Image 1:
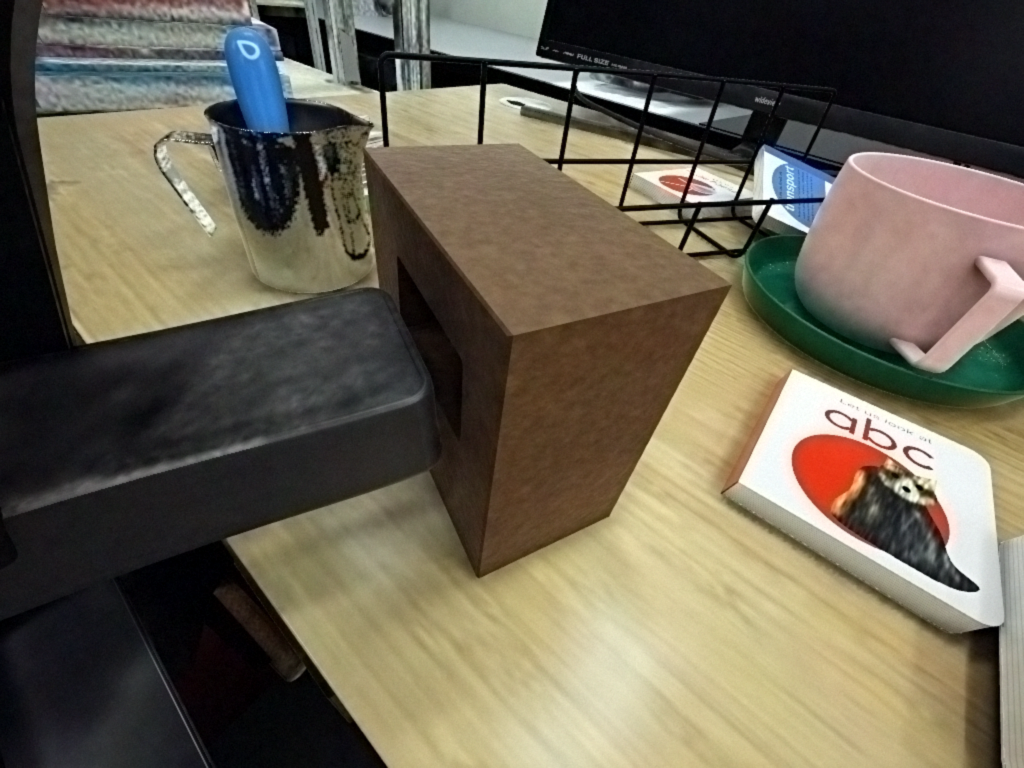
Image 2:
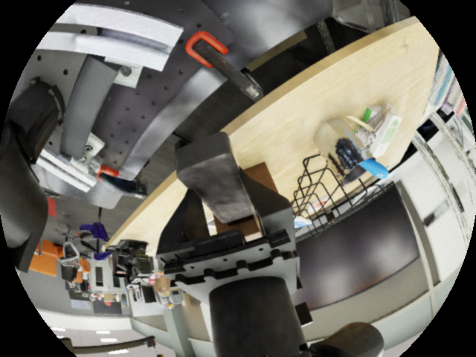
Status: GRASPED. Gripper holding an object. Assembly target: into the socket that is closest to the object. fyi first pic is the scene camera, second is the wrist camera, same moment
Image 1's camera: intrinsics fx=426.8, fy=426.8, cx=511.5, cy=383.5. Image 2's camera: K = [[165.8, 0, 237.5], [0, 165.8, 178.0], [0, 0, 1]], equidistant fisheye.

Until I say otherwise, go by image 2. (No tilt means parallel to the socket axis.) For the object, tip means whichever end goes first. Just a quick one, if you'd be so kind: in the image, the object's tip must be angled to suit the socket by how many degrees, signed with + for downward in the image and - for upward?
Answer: -4°
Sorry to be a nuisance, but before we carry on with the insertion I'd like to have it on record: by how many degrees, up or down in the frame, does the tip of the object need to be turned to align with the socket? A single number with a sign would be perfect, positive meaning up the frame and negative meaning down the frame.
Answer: +4°
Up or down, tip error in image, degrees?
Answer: Down 4°
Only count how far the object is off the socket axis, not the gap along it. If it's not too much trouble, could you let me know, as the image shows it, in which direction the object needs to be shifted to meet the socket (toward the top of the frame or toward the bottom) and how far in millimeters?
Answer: Toward the bottom of the frame, 1.7 mm
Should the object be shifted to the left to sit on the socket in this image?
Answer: No
